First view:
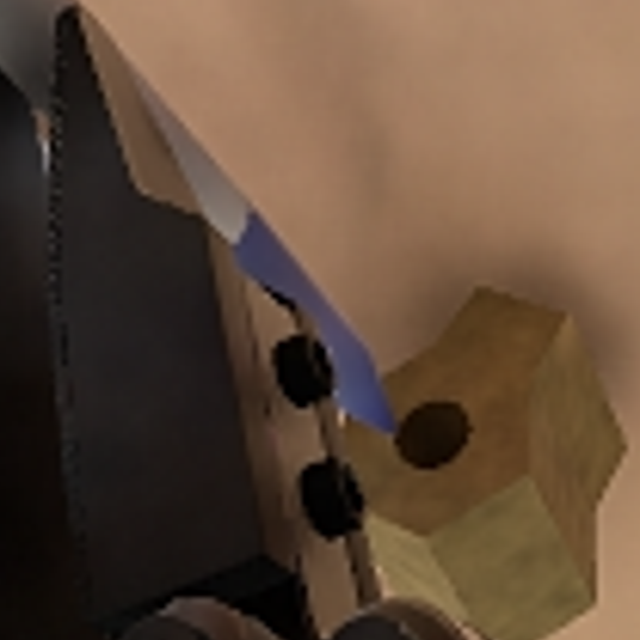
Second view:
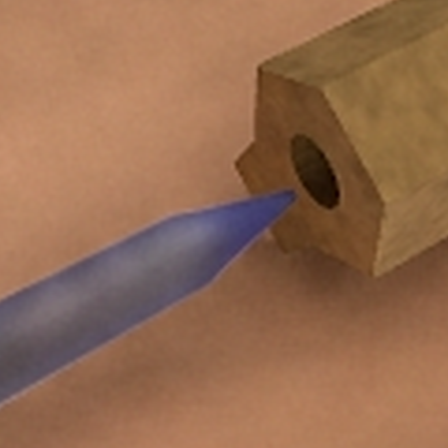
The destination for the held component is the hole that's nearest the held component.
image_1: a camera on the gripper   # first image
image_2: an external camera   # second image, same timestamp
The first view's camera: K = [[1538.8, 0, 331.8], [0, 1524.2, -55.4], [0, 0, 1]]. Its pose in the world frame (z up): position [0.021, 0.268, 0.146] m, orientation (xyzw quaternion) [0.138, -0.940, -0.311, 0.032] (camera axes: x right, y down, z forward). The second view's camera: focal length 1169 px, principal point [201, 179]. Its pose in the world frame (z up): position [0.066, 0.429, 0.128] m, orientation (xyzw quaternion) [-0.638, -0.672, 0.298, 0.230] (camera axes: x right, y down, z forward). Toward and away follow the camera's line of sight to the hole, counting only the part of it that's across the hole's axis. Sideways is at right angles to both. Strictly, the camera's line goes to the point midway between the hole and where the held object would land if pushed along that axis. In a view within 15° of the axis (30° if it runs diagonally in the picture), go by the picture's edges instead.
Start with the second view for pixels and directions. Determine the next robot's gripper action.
Tilt the held component's tail end 8 degrees further from the camera, pivoting on its leading end. Shift the held component 1.3 mm toward the top of the picture and 4.1 mm further from the camera. Then slide it straight in.
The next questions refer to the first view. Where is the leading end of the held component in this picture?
[392, 429]
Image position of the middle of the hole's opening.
[432, 434]
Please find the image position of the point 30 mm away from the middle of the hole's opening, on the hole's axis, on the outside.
[350, 288]
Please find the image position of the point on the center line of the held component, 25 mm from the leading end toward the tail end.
[303, 329]
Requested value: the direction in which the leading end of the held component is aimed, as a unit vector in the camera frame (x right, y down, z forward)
[0.44, 0.66, 0.61]
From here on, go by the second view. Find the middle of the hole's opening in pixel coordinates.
[314, 171]
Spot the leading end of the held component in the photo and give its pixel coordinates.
[293, 194]
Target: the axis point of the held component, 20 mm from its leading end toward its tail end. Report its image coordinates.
[157, 267]
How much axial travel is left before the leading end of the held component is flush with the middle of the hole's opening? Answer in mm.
5.7 mm
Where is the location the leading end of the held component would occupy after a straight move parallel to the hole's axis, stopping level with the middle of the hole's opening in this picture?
[331, 174]
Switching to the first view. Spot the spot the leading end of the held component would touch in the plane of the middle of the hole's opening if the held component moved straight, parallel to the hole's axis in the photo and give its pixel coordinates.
[407, 455]
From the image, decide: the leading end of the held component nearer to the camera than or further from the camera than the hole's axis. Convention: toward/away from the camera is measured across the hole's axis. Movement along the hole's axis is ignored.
nearer
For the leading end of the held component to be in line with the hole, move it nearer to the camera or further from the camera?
further
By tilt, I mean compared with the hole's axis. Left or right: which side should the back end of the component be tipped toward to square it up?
Right
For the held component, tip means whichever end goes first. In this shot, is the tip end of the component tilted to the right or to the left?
It's tilted to the right.
